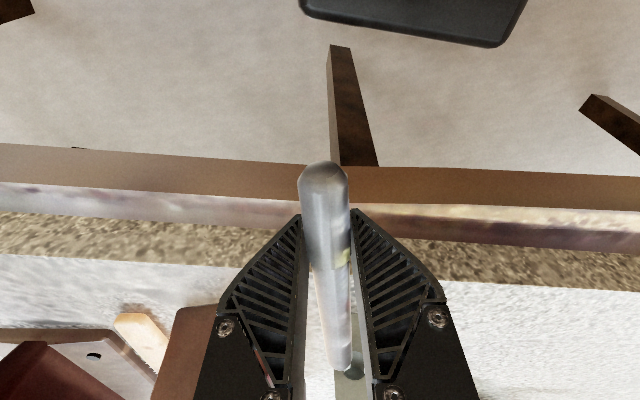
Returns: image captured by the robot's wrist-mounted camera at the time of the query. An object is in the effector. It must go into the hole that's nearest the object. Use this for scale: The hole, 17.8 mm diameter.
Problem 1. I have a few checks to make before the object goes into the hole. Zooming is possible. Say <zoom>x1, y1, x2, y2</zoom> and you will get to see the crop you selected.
<zoom>290, 300, 390, 400</zoom>
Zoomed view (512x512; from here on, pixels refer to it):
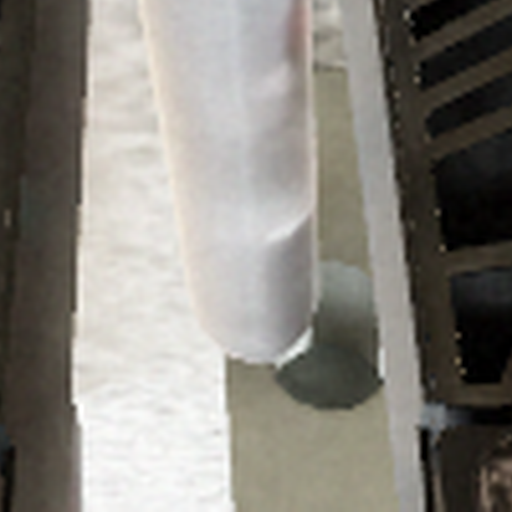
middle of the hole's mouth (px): [328, 333]
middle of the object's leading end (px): [255, 302]
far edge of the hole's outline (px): [321, 259]
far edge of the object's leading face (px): [252, 242]
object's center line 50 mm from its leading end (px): [233, 81]
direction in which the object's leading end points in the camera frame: [0.09, 0.78, 0.62]
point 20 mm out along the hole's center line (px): [326, 272]
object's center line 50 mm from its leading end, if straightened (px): [234, 116]
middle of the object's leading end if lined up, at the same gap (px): [327, 297]

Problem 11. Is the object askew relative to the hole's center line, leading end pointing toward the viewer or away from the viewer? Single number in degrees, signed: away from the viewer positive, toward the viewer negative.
-4

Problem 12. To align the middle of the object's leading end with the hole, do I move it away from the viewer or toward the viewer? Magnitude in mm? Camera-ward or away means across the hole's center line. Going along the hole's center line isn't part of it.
away, 0.2 mm
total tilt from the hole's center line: 4°
